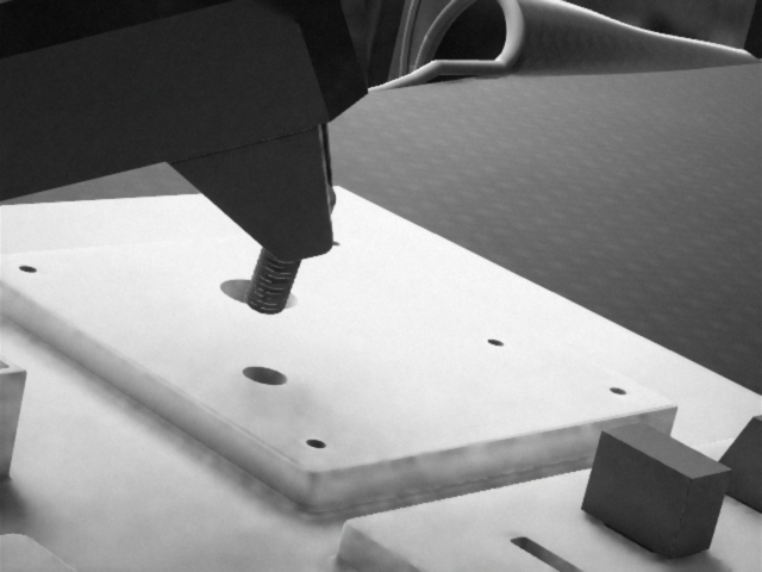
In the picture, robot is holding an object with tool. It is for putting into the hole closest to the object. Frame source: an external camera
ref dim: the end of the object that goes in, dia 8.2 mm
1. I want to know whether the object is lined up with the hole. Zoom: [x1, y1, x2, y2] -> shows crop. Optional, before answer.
[130, 210, 360, 440]
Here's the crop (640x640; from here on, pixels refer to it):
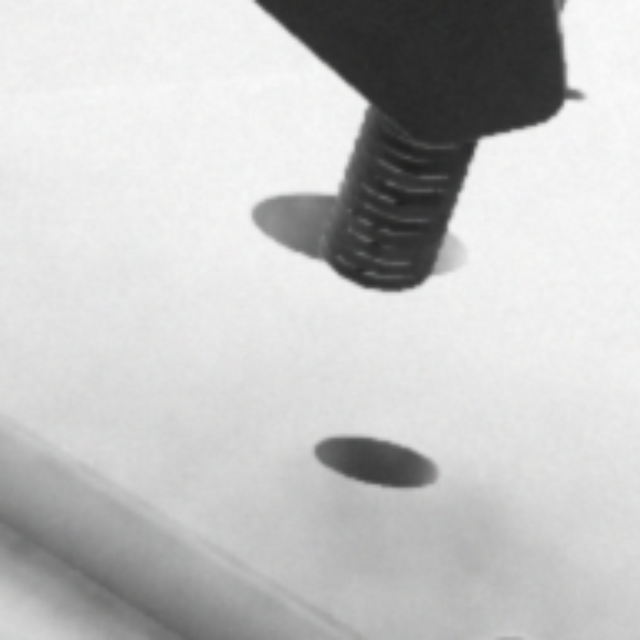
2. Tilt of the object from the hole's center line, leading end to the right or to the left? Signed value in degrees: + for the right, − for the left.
-6
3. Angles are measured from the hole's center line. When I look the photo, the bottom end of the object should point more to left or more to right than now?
right
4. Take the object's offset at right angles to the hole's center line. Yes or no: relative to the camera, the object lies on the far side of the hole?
Yes
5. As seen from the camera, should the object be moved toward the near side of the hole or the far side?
near
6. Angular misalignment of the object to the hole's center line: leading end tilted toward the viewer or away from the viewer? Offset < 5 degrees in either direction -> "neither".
away
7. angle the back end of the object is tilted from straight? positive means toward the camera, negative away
+15°
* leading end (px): (374, 259)
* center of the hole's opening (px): (377, 460)
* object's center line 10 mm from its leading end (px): (414, 148)
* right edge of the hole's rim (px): (439, 473)
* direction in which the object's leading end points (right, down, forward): [-0.31, 0.79, 0.53]
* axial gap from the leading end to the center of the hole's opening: 11.8 mm
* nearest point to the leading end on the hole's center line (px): (410, 306)
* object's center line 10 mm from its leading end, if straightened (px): (402, 129)
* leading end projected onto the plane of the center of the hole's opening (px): (342, 411)
